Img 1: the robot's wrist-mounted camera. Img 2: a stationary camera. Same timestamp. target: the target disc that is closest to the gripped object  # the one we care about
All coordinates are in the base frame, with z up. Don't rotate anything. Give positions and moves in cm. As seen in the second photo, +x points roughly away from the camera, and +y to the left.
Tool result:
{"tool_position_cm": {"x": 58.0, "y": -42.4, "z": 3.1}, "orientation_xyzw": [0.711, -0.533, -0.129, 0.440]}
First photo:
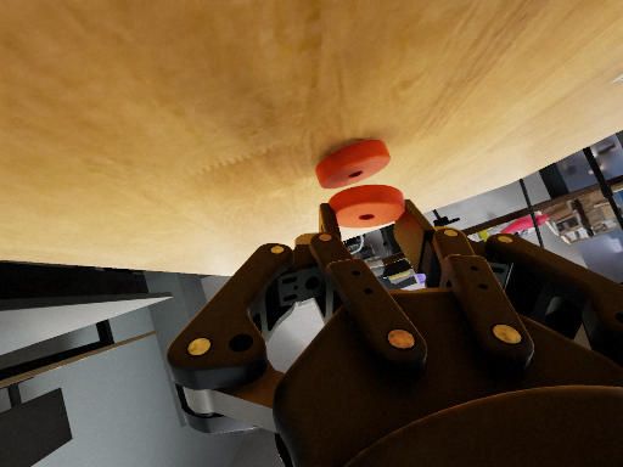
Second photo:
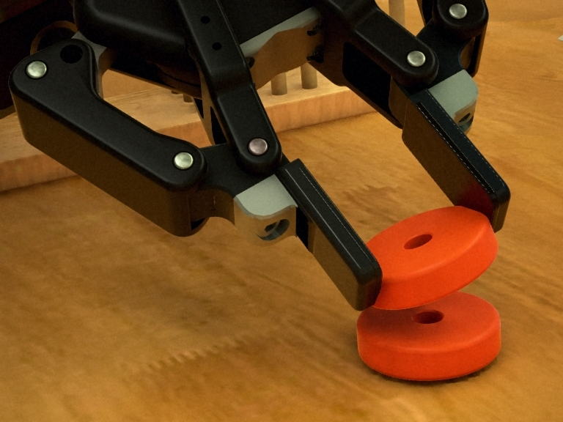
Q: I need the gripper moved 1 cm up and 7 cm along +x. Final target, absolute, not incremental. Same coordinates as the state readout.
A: {"x": 65.0, "y": -42.4, "z": 4.1}
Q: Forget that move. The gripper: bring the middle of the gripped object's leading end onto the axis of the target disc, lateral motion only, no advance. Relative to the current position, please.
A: {"x": 0.2, "y": 0.1, "z": 0.0}
